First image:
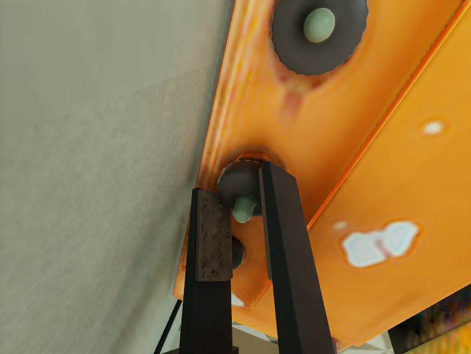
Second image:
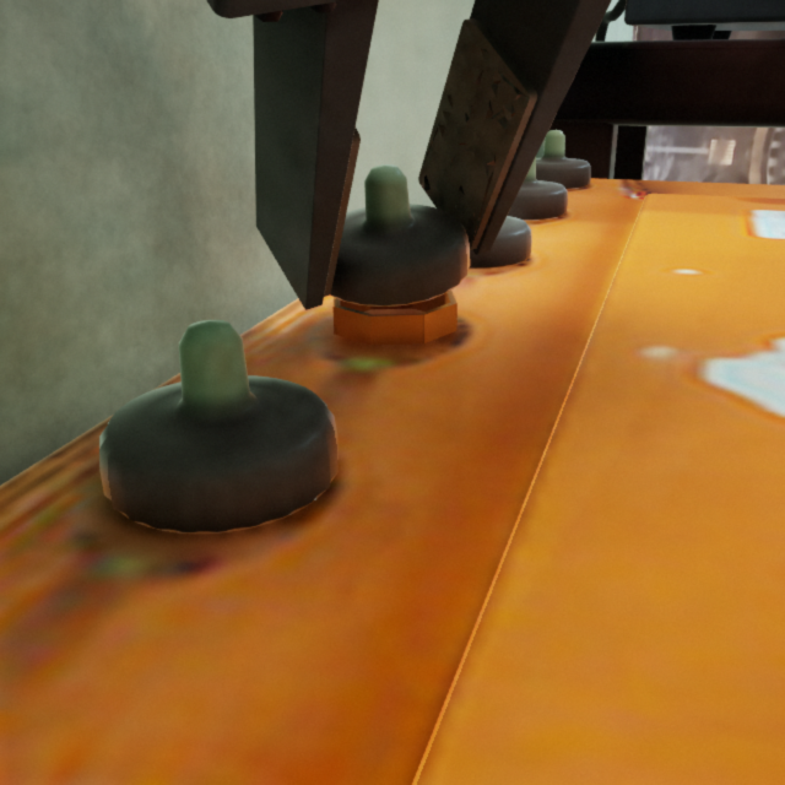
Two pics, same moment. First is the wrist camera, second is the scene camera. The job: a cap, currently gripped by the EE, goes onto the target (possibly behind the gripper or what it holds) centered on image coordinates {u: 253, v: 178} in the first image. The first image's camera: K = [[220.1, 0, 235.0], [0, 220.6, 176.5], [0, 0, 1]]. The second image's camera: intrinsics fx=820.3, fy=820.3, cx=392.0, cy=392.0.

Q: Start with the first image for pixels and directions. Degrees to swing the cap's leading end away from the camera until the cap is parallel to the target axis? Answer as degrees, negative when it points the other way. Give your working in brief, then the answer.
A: If it were straight, the cap would be seen about 35° from end-on
It's seen about 47° from end-on
Its tail end leans 47 - 35 = 12° away from the camera, so its leading end points towards the camera
Answer: +12

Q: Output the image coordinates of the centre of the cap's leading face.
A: (251, 184)

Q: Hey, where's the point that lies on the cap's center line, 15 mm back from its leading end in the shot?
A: (245, 204)

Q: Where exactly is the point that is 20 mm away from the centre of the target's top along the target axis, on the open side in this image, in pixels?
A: (247, 199)

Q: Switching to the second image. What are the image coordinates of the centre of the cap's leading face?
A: (392, 272)

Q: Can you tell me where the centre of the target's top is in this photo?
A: (393, 297)

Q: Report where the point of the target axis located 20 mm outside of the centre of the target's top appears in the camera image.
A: (392, 211)

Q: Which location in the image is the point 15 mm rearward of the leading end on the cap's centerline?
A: (387, 210)

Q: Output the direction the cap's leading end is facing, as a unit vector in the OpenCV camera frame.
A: [0.07, 0.83, 0.55]

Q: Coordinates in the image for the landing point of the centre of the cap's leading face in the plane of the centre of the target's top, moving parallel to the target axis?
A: (392, 297)

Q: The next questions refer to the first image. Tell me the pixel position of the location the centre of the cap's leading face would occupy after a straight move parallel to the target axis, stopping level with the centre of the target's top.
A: (253, 178)
